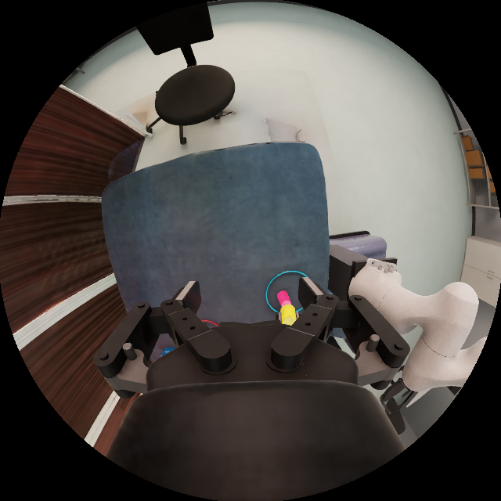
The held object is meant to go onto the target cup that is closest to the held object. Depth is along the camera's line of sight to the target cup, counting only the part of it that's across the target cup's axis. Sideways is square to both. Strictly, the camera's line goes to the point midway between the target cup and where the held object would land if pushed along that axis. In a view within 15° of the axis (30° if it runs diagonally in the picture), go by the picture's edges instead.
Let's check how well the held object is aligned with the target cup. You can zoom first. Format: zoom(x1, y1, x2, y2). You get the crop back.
zoom(220, 260, 320, 360)
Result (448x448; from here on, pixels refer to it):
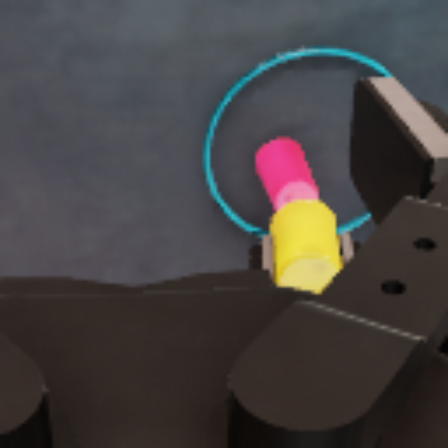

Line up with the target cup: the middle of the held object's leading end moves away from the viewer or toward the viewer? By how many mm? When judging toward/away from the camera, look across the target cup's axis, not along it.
Hard to tell from this view: somewhere between 1.0 mm toward and 11.0 mm away. I'd look again from closer, or from another side.

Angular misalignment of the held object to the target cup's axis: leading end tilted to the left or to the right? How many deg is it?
right, 8°

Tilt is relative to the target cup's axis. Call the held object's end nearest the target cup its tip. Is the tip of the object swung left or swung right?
It's swung right.
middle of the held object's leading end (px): (303, 227)
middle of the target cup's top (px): (296, 201)
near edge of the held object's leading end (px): (293, 201)
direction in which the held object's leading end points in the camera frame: [0.13, -0.22, 0.97]
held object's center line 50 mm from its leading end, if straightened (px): (323, 277)
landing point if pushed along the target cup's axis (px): (291, 198)
